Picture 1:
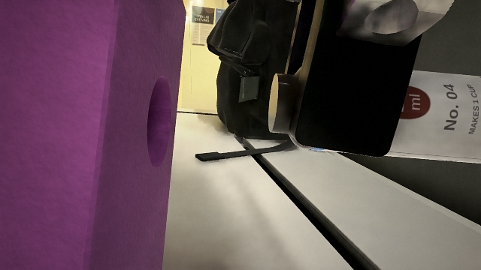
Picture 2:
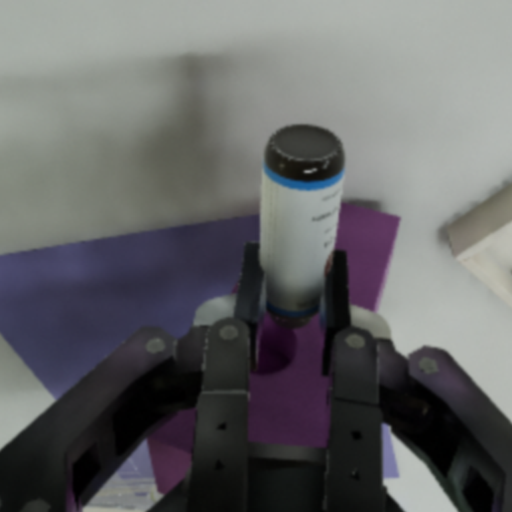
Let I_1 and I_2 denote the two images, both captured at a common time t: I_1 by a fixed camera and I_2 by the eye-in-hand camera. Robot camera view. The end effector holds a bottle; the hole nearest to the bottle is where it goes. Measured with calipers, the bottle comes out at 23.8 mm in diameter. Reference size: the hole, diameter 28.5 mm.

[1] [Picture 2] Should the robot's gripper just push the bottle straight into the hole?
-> No. Move the bottle 10.1 mm left and 10.0 mm away from the camera. Then guide it straight in.
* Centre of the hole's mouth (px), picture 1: (161, 122)
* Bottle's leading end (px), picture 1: (272, 103)
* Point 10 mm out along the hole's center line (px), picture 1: (193, 124)
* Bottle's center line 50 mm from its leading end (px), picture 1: (450, 118)
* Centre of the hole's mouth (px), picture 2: (263, 344)
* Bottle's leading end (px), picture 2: (291, 310)
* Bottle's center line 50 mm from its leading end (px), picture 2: (300, 201)
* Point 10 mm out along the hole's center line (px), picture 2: (263, 328)
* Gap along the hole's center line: 32.8 mm
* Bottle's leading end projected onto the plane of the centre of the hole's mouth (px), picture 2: (287, 366)
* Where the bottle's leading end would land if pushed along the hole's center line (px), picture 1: (151, 93)
